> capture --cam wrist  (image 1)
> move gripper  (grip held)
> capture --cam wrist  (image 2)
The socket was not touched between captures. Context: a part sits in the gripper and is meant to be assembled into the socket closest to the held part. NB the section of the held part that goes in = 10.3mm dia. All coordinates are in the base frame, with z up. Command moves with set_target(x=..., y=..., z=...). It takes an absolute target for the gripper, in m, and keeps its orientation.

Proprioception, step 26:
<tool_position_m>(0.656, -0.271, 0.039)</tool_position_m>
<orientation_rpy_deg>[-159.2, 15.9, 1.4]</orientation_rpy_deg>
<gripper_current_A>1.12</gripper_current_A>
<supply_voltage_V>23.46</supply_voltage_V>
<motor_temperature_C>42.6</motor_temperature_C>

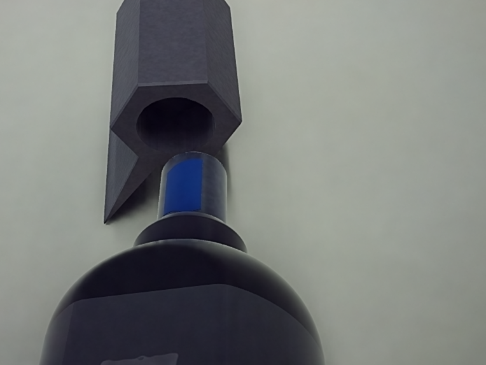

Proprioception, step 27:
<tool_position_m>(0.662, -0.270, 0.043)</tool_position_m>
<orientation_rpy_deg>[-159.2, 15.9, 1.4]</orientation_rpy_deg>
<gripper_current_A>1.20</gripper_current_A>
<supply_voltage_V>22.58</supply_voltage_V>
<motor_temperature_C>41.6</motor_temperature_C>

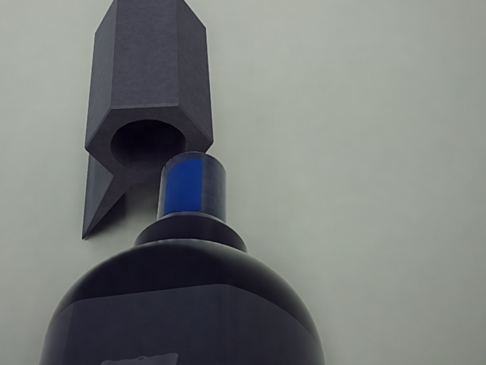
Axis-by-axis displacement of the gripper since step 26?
(0.006, 0.001, 0.004)
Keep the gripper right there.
set_target(x=0.662, y=-0.270, z=0.043)
